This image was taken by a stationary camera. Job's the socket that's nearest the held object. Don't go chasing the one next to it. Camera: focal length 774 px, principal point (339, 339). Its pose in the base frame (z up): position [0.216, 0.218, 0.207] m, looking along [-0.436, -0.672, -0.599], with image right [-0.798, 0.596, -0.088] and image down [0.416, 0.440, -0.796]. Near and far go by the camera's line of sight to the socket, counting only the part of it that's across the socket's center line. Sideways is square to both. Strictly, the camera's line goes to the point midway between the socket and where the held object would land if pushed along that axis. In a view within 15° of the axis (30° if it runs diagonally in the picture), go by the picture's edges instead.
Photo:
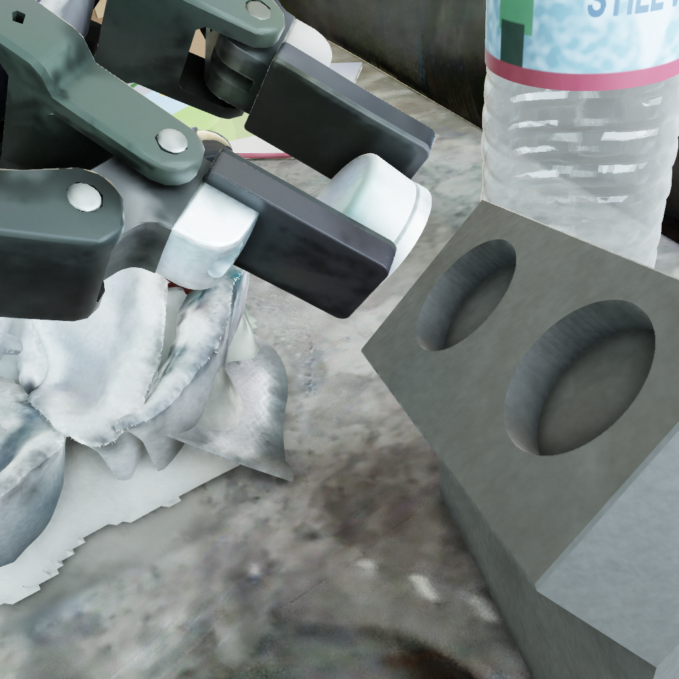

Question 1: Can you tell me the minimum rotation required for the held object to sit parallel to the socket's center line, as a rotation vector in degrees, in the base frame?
[0, -1, 0]

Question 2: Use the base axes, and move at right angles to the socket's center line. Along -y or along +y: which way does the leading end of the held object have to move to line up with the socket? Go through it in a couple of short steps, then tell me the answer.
Move toward the bottom of the picture ≈ -2.4 mm, along [0.76, -0.13, -0.64]
Move to the far side ≈ -2.0 mm, along [-0.37, -0.89, -0.26]
y: -2.4 × -0.13 + -2.0 × -0.89 = 2.1 mm
Final answer: +y

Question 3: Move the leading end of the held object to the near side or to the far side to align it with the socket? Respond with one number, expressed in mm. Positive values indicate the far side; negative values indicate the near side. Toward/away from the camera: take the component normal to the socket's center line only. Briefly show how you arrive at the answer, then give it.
Leading end at (384, 244), socket at (463, 294)
Gap along the axis ≈ 21.3 mm
Pushed straight in, it lands at (453, 300)
Its miss has a component of 4.2 px to the far side
Scale that way ≈ 2.07 px/mm
Offset = 4.2 / 2.07 = 2.0 mm
Final answer: -2.0

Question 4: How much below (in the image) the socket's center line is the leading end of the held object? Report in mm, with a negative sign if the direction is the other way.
+2.4

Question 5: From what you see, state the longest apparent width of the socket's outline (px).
136 px

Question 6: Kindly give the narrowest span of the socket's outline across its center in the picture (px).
62 px

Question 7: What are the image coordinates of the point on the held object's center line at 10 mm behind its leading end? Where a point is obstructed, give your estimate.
(348, 216)

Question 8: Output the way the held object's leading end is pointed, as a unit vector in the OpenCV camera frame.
[0.76, 0.53, 0.38]

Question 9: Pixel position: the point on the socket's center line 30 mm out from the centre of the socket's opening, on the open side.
(363, 212)

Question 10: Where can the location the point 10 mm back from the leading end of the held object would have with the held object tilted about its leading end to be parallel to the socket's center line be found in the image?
(349, 215)
